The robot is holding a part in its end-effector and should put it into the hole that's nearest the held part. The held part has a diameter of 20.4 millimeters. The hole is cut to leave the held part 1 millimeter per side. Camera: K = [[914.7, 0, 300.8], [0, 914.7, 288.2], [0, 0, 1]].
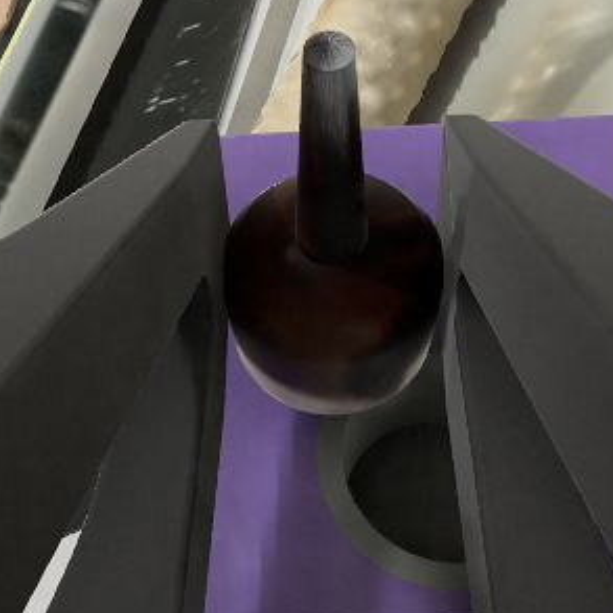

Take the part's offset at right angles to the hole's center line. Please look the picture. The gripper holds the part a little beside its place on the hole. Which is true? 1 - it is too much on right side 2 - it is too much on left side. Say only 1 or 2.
2

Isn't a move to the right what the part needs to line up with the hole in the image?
Yes

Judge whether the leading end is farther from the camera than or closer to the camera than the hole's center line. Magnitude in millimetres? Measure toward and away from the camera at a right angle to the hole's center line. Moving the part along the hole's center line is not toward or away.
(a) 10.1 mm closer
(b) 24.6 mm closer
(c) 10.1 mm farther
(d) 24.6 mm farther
c

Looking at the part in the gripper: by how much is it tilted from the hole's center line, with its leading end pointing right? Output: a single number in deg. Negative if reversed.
-1
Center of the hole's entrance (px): (450, 452)
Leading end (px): (332, 325)
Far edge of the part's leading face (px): (344, 240)
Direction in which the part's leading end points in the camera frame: [0.04, 0.45, 0.89]
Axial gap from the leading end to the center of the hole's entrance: 6.3 mm
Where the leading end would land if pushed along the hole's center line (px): (333, 349)
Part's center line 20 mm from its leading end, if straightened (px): (327, 226)
